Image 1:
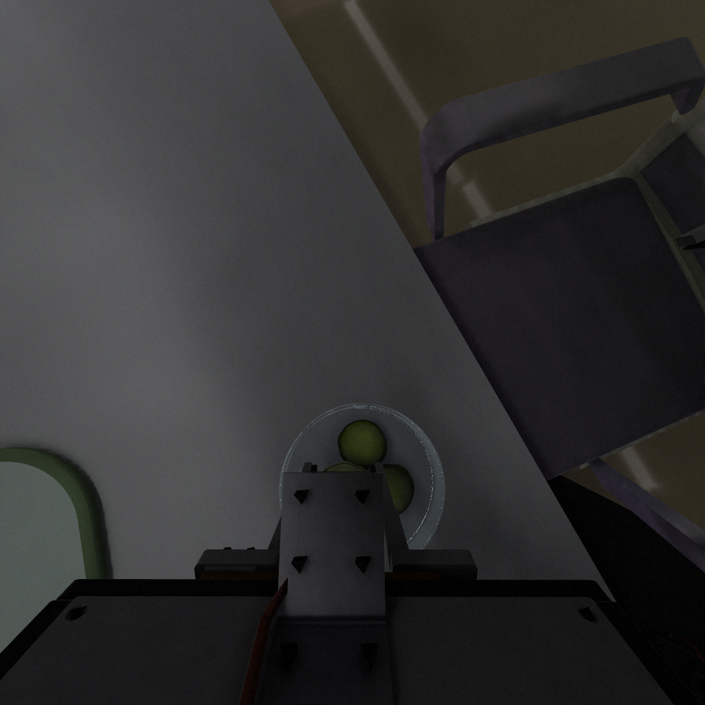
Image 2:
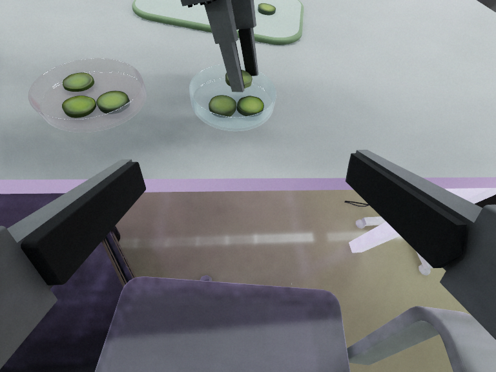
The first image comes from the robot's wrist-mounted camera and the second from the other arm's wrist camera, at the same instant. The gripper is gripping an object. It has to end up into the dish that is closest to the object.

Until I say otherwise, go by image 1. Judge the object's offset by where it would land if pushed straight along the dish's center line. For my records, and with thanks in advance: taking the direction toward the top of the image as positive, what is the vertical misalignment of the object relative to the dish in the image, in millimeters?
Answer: +1 mm
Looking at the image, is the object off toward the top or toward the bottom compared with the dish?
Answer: It's off toward the top of the image.
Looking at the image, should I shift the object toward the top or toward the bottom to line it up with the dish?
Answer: Shift it toward the bottom of the image.
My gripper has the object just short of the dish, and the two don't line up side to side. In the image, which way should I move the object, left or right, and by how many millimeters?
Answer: Right, 12 mm
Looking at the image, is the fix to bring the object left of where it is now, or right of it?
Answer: The fix is to bring it right.
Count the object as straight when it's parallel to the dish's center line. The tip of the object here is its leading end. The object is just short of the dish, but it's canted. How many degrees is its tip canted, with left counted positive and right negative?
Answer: -4°
